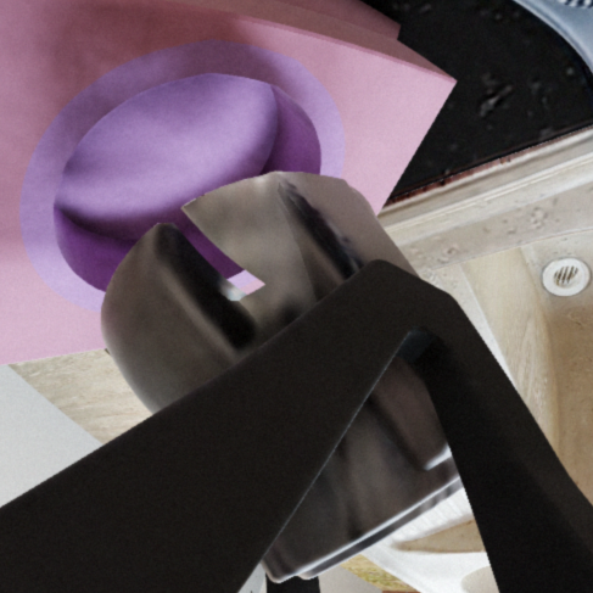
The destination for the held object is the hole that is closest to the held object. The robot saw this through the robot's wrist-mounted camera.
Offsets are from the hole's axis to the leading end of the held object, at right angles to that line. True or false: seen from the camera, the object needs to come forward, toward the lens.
True
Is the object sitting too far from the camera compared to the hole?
Yes
